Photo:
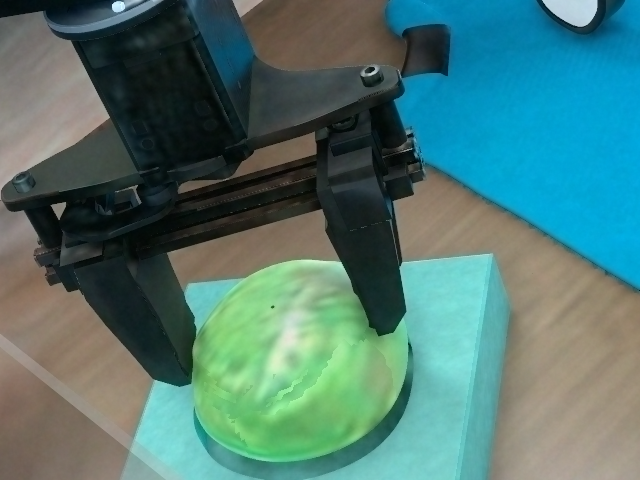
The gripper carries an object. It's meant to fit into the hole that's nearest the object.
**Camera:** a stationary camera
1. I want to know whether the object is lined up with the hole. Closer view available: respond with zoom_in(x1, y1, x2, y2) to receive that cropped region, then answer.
zoom_in(110, 90, 500, 480)
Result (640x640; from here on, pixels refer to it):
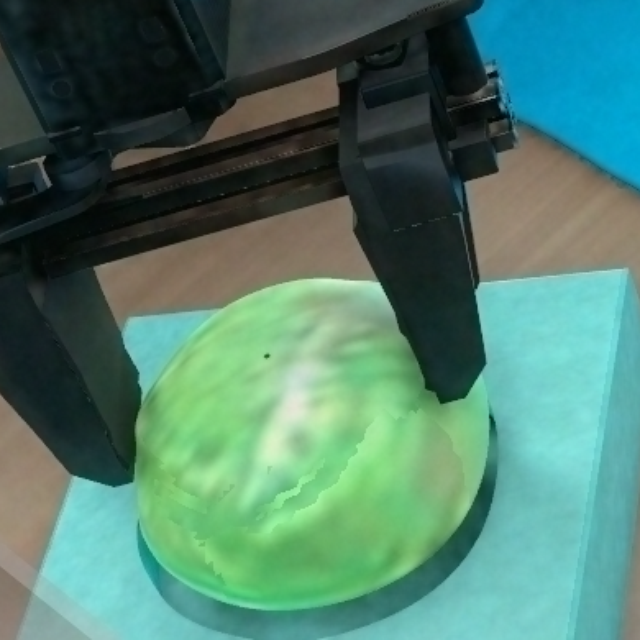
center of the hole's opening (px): [319, 485]
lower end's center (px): [319, 465]
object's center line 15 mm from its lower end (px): [288, 406]
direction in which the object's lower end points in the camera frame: [0.33, 0.70, 0.63]
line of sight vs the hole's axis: 46°
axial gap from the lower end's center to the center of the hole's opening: 7.2 mm
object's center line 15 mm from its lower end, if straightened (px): [290, 405]
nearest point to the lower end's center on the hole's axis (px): [305, 457]
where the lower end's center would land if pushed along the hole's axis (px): [333, 493]
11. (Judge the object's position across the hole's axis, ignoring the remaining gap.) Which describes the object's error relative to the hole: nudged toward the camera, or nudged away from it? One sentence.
It's nudged toward the camera.
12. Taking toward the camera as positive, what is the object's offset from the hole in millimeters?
3.3 mm
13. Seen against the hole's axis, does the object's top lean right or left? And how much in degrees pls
left, 1°
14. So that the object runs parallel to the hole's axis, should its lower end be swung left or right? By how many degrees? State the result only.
left, 1°
